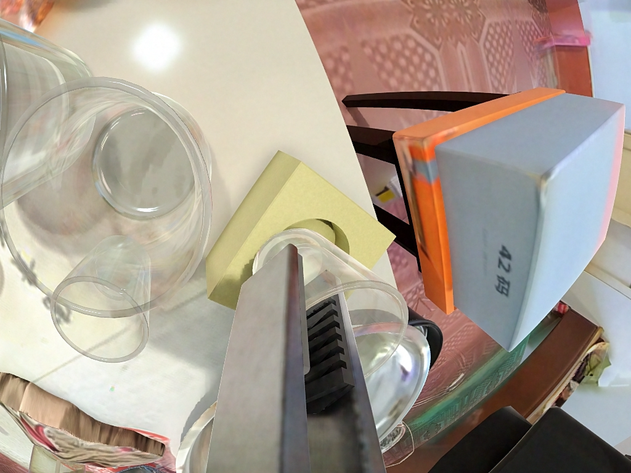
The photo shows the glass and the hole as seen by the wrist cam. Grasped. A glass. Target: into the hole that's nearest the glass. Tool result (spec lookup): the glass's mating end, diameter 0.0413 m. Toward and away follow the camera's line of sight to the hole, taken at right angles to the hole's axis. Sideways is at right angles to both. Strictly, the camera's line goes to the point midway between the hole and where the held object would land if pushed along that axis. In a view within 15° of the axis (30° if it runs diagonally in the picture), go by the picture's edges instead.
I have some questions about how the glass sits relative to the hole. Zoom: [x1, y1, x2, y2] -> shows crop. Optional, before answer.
[150, 190, 380, 420]
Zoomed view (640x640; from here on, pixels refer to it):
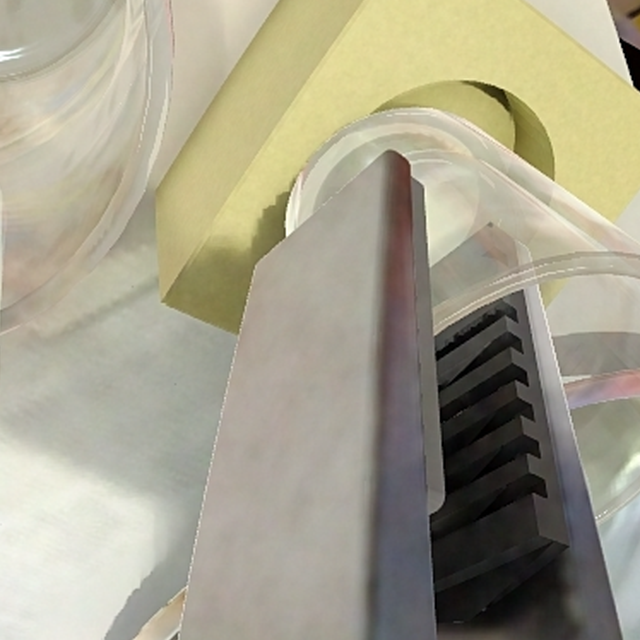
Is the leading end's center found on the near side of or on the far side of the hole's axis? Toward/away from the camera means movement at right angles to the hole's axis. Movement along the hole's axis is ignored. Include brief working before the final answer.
Leading end at (398, 211), hole at (443, 197)
Gap along the axis ≈ 3.5 mm
Pushed straight in, it lands at (392, 201)
Its miss has a component of 24.8 px to the near side
Scale that way ≈ 4.91 px/mm
Offset = 24.8 / 4.91 = 5.1 mm
Answer: near side
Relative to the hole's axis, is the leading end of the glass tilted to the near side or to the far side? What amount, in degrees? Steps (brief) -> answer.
If it were straight, the glass would be seen about 34° from end-on
It's seen about 34° from end-on
Its tail end leans 34 - 34 = 0°
Answer: 0°
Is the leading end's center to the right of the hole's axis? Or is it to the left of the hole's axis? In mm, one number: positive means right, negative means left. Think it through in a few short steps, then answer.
Leading end at (398, 211), hole at (443, 197)
Gap along the axis ≈ 3.5 mm
Pushed straight in, it lands at (392, 201)
Its miss has a component of 44.8 px left
Scale that way ≈ 5.9 px/mm
Offset = 44.8 / 5.9 = 7.6 mm
Answer: -7.6
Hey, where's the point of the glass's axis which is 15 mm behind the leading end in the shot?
(427, 259)
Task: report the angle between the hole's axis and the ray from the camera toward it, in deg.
35
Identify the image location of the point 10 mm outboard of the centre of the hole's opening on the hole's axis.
(464, 225)
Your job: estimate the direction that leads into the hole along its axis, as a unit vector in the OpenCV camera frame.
[-0.35, -0.39, 0.85]
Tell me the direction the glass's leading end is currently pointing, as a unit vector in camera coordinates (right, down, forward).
[-0.35, -0.39, 0.85]
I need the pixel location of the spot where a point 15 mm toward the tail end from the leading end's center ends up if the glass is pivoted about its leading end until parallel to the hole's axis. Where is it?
(427, 258)
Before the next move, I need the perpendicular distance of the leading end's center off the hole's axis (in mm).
9.1
